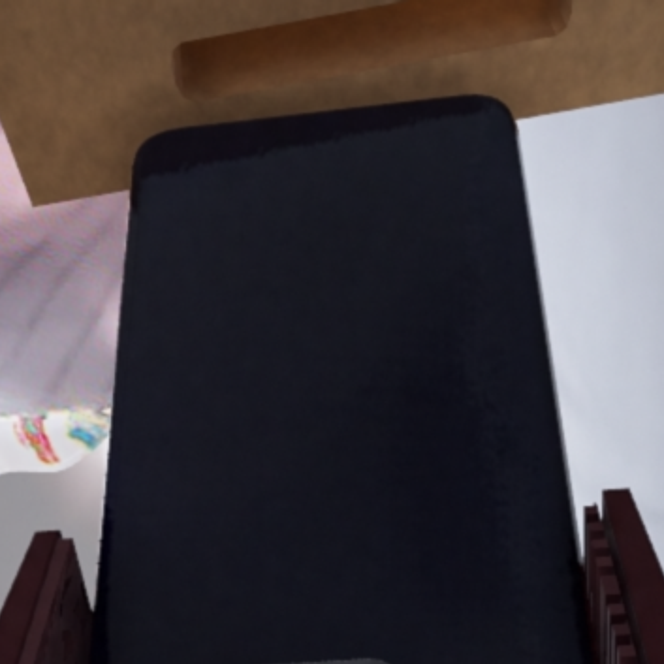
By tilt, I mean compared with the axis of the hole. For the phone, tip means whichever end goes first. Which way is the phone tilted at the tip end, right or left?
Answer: Right
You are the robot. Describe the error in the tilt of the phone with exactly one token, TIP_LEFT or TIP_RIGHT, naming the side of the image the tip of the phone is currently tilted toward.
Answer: TIP_RIGHT
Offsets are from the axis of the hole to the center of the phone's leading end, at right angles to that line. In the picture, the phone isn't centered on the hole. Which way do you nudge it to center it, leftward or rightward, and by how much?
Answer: Rightward, 13 mm
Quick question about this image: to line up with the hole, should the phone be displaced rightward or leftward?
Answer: It should be displaced rightward.
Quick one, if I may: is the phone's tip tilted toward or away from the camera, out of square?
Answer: Toward
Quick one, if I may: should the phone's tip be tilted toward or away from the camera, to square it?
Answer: Away
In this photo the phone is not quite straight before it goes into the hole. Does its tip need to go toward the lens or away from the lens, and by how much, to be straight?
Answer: Away from the lens, 6°
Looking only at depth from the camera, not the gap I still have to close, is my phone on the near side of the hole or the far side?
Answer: It's on the far side.
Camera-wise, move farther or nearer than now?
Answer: Nearer
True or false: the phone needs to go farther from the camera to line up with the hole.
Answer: False
